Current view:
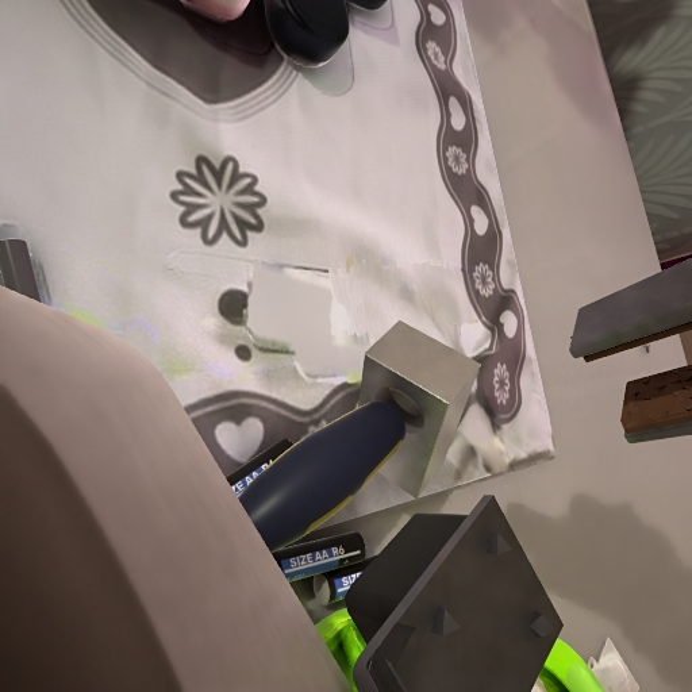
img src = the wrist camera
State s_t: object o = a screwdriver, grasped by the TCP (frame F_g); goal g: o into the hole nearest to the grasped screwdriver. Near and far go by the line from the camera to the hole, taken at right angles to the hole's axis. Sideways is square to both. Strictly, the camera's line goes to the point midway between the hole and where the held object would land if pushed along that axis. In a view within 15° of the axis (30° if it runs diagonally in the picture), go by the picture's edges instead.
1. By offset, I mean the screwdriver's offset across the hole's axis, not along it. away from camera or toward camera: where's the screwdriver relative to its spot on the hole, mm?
away from camera, 5 mm
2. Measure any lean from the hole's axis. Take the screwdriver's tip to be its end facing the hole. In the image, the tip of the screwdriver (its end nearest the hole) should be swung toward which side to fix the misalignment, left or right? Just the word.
left
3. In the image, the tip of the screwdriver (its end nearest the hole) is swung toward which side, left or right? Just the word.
right
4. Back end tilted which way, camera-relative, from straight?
Toward the camera.
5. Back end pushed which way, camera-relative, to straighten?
Away from the camera.
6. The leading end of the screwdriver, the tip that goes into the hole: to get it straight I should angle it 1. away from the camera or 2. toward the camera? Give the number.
2
